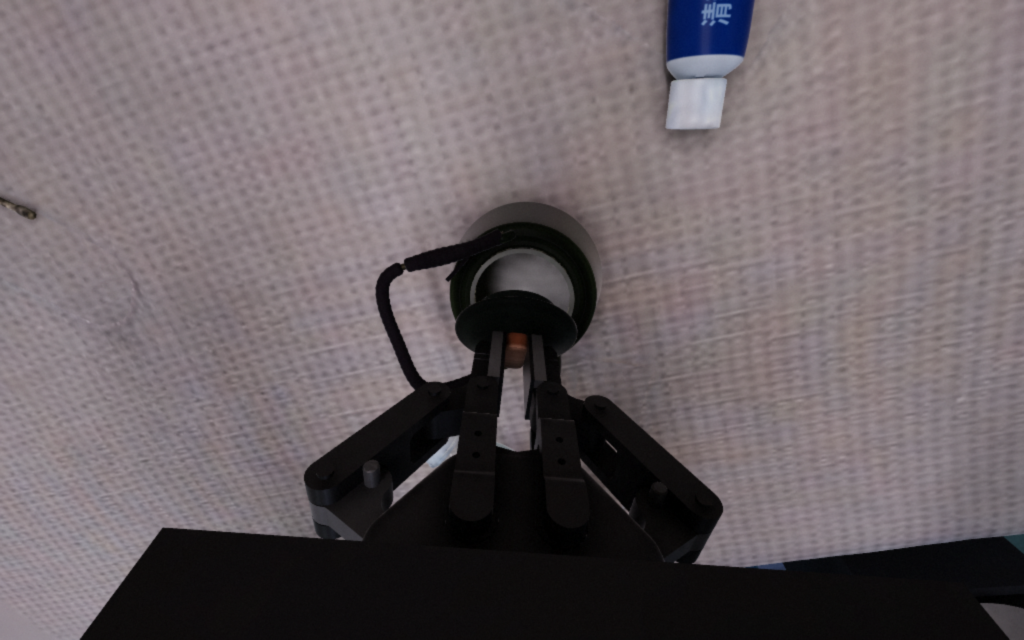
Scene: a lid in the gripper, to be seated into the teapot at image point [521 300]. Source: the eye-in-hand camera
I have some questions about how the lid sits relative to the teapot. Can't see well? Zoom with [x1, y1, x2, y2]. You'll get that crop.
[430, 190, 640, 400]
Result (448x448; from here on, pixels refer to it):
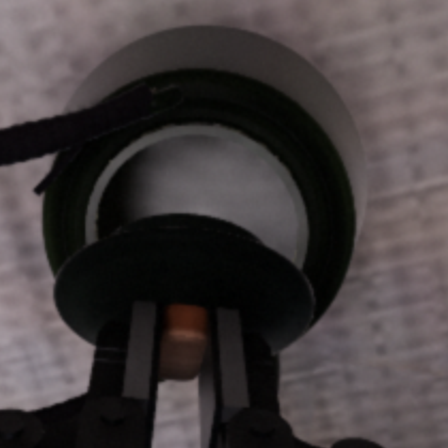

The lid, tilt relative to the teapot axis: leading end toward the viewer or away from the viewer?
Toward

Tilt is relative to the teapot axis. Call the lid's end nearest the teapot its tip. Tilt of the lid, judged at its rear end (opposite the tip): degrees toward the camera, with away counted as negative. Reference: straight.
-36.4°

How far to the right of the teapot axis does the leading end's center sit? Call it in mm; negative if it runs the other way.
-1.0

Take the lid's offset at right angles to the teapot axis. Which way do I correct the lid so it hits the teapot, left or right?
right

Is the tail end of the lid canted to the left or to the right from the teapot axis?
Right

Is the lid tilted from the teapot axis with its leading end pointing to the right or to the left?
Left

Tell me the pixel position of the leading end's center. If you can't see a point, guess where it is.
(185,263)

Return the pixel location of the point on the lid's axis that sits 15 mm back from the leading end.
(182,317)

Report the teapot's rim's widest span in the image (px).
205 px

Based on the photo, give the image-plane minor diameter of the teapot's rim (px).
192 px

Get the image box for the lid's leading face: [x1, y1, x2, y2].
[99, 212, 272, 306]

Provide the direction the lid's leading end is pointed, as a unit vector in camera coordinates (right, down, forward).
[0.06, -0.85, 0.53]

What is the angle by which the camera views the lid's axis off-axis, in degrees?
57.1°

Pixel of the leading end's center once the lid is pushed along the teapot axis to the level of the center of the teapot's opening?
(191,235)

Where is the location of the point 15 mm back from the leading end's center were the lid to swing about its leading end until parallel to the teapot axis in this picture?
(181,285)
